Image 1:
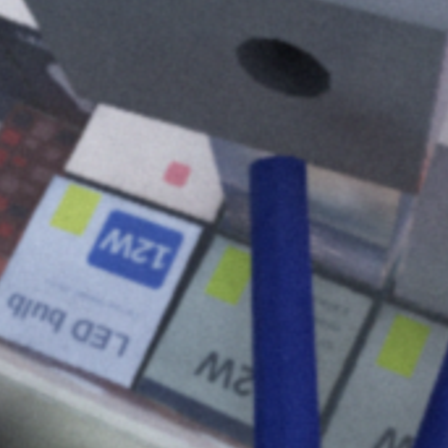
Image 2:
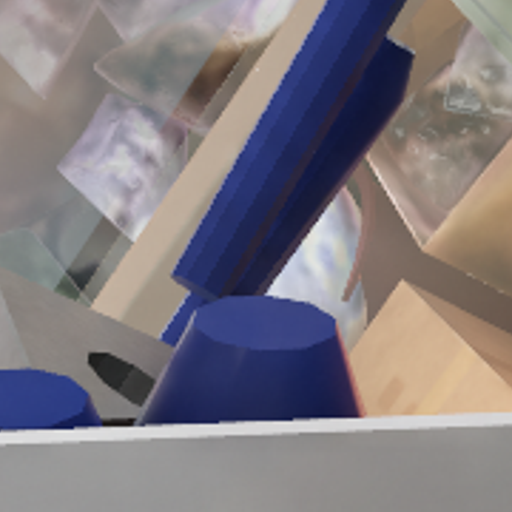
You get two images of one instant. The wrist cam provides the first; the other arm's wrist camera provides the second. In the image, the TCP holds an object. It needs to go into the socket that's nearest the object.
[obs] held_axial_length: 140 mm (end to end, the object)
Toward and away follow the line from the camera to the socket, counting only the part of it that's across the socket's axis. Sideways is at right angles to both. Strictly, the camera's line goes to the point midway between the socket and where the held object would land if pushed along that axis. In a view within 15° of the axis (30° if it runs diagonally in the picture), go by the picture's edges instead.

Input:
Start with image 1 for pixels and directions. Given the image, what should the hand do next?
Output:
Tilt the object's rear end 22.5° left, pivoting on its leading end. Move the object 4.4 mm left. Then guide it straight in.
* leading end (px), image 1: (278,165)
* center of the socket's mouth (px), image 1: (283,69)
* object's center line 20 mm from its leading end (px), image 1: (283,309)
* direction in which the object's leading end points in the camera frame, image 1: [-0.03, -0.98, 0.21]
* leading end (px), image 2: (196,289)
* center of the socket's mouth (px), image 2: (132,383)
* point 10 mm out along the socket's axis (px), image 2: (176,318)
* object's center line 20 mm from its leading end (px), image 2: (278,149)
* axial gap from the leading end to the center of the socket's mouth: 13.3 mm
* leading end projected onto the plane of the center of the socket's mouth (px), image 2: (139,374)
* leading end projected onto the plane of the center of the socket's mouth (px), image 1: (310,84)
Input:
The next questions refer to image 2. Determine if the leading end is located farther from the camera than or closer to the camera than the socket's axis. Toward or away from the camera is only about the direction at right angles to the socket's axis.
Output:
farther
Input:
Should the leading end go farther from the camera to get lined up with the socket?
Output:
no
